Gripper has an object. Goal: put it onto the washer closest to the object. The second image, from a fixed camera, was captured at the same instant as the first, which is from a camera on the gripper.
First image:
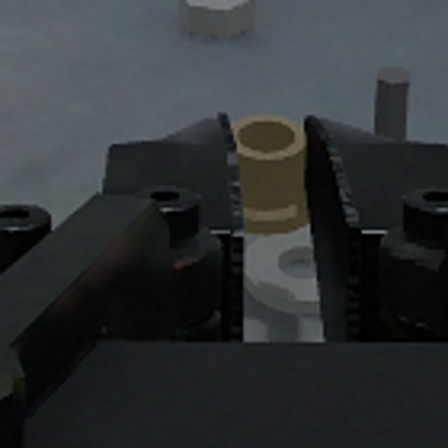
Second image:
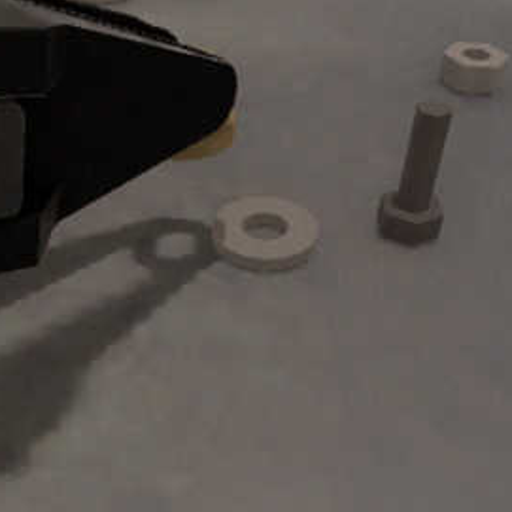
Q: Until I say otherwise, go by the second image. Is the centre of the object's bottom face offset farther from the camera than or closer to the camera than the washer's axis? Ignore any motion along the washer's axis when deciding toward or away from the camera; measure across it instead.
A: Closer

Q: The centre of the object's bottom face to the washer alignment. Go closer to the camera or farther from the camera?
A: Farther

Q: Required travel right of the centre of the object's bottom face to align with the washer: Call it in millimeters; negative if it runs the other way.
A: 11.5

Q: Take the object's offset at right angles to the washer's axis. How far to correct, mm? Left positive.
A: -11.5 mm
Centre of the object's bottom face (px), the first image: x=264, y=201
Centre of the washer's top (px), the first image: x=304, y=262
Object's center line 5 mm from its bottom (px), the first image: x=265, y=165
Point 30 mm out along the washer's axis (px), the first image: x=312, y=56
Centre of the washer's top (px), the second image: x=265, y=226
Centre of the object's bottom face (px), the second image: x=183, y=132
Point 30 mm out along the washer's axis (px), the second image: x=278, y=10
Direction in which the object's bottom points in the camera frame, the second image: [0.00, 0.68, 0.74]
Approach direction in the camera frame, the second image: [-0.02, 0.67, 0.74]
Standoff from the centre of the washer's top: 15.9 mm
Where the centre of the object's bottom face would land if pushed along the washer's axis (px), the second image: x=186, y=235
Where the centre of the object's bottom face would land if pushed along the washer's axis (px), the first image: x=261, y=312

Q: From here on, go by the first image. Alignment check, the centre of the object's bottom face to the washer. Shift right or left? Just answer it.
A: Right

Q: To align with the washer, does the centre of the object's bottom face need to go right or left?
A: Right
